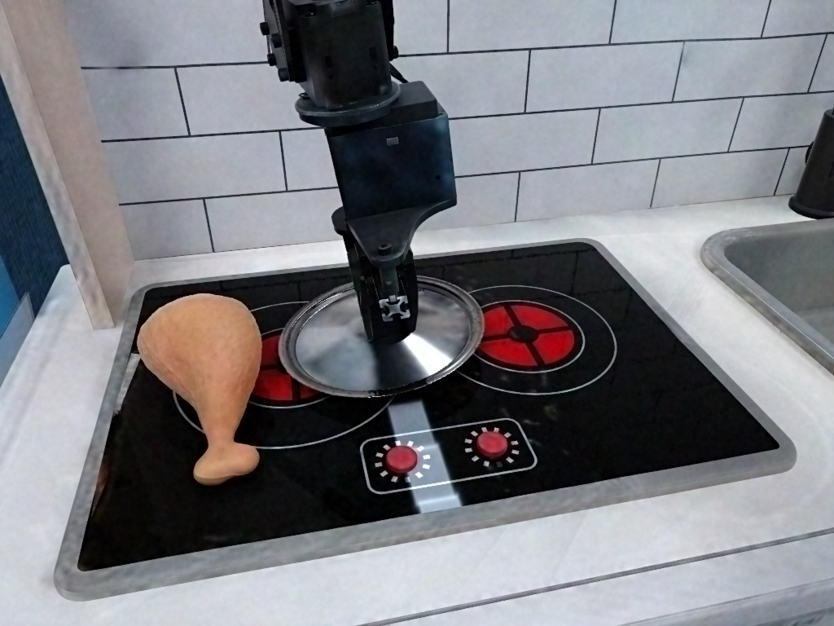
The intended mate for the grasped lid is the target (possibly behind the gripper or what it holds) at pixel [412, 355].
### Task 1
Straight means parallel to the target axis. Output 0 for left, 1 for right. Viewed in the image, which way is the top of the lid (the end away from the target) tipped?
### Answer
0
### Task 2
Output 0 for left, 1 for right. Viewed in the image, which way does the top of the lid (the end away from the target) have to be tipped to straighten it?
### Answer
1
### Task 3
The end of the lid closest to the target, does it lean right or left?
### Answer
It leans right.
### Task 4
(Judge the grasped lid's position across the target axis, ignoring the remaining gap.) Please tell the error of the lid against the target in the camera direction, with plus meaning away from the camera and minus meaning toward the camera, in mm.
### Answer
+10 mm
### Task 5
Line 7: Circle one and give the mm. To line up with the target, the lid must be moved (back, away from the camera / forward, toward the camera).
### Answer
Forward, toward the camera, 10 mm
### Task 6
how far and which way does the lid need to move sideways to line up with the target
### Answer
14 mm right
